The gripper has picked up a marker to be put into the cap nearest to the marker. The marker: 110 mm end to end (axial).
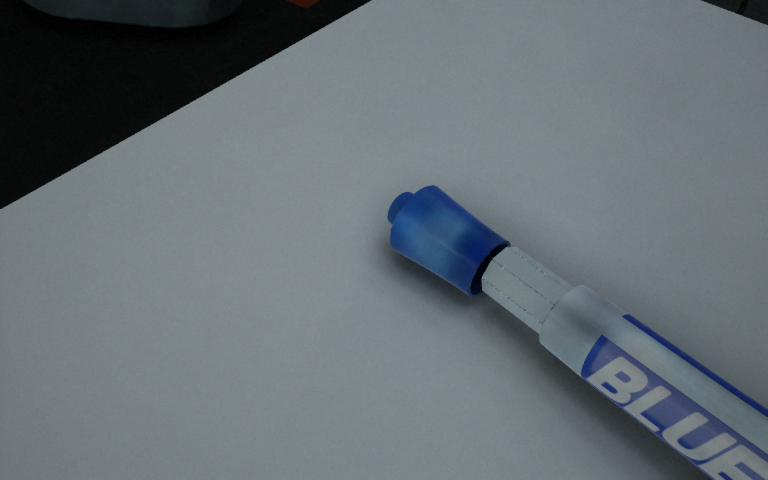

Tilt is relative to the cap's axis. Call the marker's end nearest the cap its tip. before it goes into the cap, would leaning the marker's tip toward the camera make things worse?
no
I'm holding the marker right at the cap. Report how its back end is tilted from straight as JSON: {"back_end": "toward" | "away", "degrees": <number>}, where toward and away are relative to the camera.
{"back_end": "toward", "degrees": 6}
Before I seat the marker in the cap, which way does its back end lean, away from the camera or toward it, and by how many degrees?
Toward the camera, by 6 degrees.
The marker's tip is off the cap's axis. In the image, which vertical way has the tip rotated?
Up
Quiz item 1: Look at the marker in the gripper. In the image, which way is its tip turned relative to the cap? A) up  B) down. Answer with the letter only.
A
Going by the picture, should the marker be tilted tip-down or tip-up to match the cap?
tip-down
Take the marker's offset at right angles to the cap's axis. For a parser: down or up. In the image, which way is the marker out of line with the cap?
up
